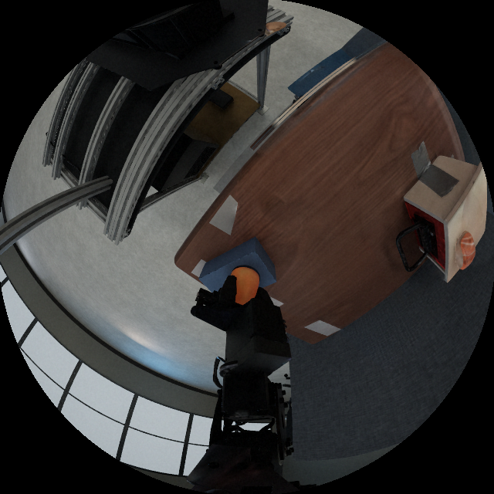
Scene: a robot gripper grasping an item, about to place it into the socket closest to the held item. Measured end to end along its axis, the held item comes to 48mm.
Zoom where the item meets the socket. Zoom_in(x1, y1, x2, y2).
zoom_in(220, 230, 320, 330)
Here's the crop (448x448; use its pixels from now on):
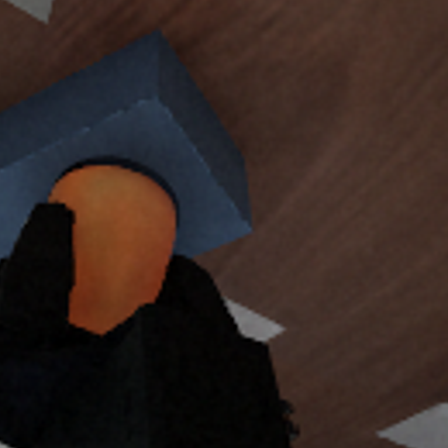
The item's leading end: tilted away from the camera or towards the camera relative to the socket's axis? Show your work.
Leading end at [111, 209]
30 mm back along its center line: [100, 297]
If it were straight, that would be at [103, 286]
The difference has a component of 11.5 px away from the camera
At about 2.71 px/mm, that's 11.5 / 2.71 = 4.2 mm
Its rear end leans asin(4.2 / 30) = 8° that way, so its leading end points towards the camera
Final answer: Towards
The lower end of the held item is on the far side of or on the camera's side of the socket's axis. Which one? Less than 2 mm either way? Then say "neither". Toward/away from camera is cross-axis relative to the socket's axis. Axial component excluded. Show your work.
Leading end at [111, 209], socket at [113, 210]
Gap along the axis ≈ 4.7 mm
Pushed straight in, it lands at [112, 198]
Its miss has a component of 11.3 px towards the camera
Scale that way ≈ 2.68 px/mm
Offset = 11.3 / 2.68 = 4.2 mm
Final answer: Camera's side
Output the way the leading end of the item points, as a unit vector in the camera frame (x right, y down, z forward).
[0.08, -0.62, 0.78]
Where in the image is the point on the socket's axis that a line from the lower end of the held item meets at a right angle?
[112, 220]
